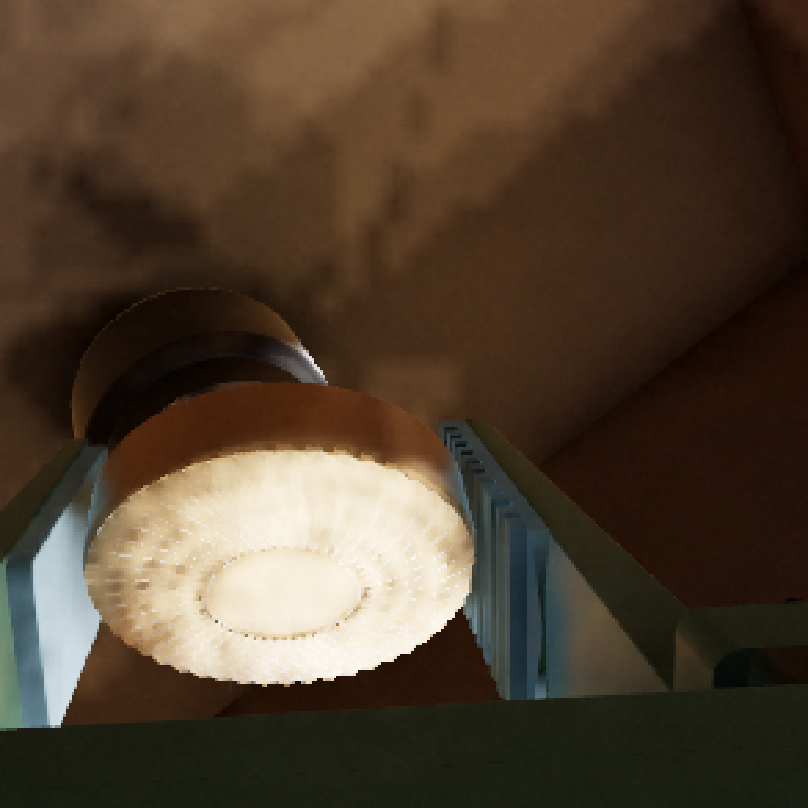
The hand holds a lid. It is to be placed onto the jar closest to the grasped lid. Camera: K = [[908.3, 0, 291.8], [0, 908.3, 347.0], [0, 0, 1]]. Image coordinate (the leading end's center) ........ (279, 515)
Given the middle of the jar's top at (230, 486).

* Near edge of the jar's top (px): (187, 393)
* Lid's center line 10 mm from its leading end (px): (281, 572)
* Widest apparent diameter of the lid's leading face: 371 px
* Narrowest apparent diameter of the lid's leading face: 238 px
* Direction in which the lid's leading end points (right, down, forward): [-0.04, -0.65, 0.76]
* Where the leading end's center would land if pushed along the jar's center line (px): (221, 394)
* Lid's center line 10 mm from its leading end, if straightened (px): (299, 558)
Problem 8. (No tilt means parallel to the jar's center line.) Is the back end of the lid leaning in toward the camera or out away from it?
away
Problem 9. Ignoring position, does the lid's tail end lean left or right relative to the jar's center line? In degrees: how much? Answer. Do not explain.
Left, 18°
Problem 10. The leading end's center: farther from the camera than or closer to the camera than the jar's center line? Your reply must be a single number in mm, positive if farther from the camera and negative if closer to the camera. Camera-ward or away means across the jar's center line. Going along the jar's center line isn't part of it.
-20
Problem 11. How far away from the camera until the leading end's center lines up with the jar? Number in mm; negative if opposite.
20
